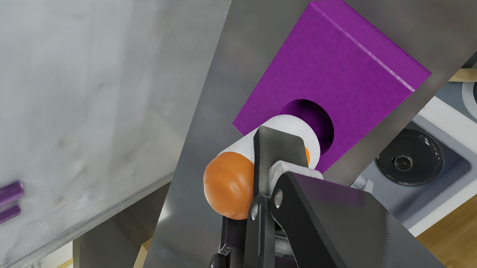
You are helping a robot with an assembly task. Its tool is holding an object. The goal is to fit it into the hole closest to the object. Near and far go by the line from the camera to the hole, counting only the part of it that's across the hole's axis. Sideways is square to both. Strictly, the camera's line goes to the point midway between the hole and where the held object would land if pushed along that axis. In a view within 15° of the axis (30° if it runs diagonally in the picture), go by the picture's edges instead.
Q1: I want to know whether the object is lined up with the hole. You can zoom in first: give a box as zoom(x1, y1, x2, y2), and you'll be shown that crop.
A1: zoom(160, 58, 370, 268)
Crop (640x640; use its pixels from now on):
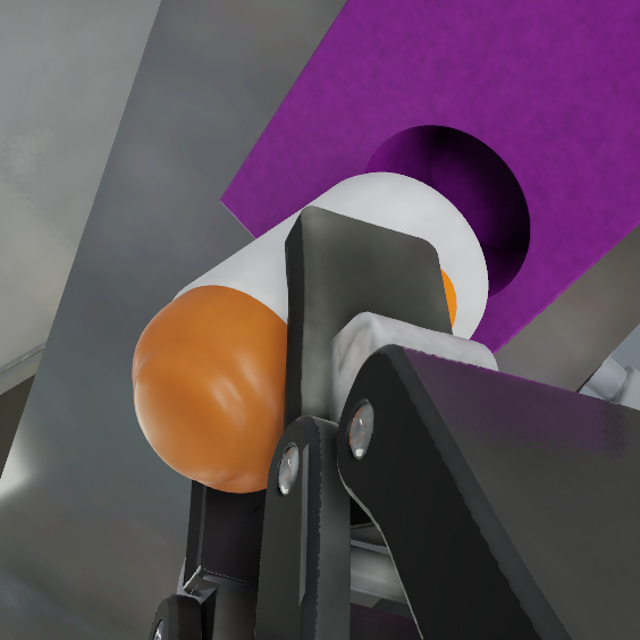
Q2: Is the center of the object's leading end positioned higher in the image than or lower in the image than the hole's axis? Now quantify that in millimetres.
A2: Lower, 2.9 mm
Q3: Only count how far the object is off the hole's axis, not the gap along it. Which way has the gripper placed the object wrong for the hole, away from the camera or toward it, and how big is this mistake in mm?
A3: Toward the camera, 0.8 mm.
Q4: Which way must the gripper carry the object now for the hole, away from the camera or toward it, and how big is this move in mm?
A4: Away from the camera, 0.8 mm.
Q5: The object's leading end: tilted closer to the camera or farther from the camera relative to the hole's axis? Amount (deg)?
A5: 0°
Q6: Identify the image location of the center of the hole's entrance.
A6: (440, 216)
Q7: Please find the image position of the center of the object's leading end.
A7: (401, 262)
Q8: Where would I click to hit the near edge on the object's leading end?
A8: (469, 216)
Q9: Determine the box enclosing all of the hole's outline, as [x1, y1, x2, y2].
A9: [360, 125, 529, 303]
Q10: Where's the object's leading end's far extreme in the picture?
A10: (342, 302)
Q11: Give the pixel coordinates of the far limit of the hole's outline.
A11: (379, 258)
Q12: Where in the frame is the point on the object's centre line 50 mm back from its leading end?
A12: (221, 393)
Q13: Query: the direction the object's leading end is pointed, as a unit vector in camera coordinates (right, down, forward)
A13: [0.61, -0.34, 0.71]
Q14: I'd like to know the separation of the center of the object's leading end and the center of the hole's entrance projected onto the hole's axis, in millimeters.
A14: 19.1 mm
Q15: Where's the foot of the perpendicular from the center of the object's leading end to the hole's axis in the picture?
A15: (388, 251)
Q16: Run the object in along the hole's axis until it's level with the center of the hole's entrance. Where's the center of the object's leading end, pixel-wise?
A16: (452, 226)
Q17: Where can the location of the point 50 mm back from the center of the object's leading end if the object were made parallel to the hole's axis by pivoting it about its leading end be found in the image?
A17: (218, 389)
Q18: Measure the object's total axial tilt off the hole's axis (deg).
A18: 1°
